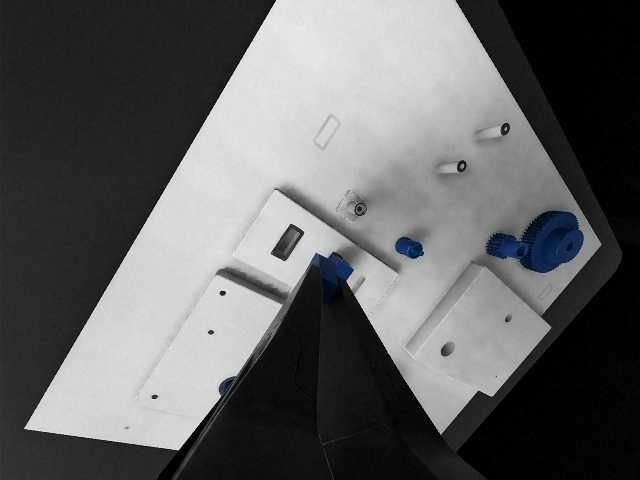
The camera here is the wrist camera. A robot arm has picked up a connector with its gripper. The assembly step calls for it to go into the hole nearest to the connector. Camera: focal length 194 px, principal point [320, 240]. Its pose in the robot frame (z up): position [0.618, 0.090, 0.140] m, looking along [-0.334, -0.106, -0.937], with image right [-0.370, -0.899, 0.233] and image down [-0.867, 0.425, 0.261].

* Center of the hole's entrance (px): [287, 242]
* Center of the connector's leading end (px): [313, 269]
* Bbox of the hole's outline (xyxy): [274, 227, 300, 257]
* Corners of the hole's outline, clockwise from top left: [291, 227], [300, 233], [284, 257], [274, 252]
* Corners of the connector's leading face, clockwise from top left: [315, 252], [326, 257], [310, 286], [299, 282]
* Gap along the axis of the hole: 30 mm
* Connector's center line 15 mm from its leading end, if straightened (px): [319, 282]
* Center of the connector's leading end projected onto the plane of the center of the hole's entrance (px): [304, 251]

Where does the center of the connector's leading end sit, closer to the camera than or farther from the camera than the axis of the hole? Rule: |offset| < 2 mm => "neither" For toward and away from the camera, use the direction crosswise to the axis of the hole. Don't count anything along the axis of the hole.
Farther

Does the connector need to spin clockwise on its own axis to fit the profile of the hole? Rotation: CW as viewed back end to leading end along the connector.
Yes

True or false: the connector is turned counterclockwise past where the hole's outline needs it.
True

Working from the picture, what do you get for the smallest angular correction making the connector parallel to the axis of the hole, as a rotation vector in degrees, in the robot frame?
[0, -4, 0]

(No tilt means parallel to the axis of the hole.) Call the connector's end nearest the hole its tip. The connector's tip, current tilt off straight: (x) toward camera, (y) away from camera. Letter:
y

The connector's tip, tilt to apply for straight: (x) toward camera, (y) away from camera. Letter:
x

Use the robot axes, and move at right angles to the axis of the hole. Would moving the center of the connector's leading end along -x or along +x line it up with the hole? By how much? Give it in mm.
11 mm +x

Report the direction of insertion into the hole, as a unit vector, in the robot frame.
[0.00, 0.00, -1.00]
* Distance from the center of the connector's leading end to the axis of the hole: 13 mm
